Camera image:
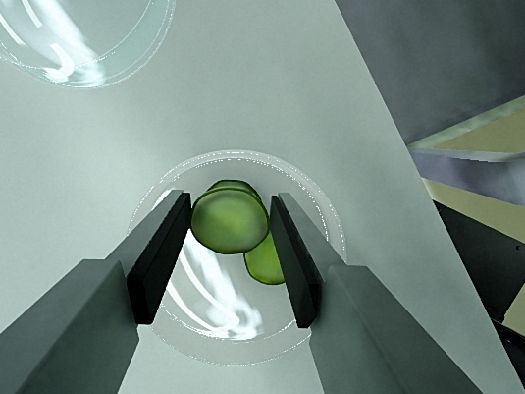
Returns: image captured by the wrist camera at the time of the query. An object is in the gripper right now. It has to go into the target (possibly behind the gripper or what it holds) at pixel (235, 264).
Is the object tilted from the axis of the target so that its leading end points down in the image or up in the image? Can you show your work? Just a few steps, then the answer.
Leading end at (231, 219)
10 mm back along its center line: (230, 234)
If it were straight, that would be at (230, 224)
The difference has a component of 11.0 px down in the image
At about 2.81 px/mm, that's 11.0 / 2.81 = 3.9 mm
Its back end leans asin(3.9 / 10) = 23° that way, so its leading end points up in the image
Answer: Up

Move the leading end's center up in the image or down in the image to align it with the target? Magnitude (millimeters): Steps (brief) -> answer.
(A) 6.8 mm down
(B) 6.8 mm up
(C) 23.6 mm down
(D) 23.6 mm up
Leading end at (231, 219), target at (235, 264)
Gap along the axis ≈ 14.0 mm
Pushed straight in, it lands at (231, 214)
Its miss has a component of 49.9 px up in the image
Scale that way ≈ 2.11 px/mm
Offset = 49.9 / 2.11 = 23.6 mm
Answer: C

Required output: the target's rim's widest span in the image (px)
216

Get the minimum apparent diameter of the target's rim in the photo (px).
208

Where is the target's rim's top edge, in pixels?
(235, 153)

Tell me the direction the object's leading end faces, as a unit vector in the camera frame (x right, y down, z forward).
[0.01, -0.49, 0.87]
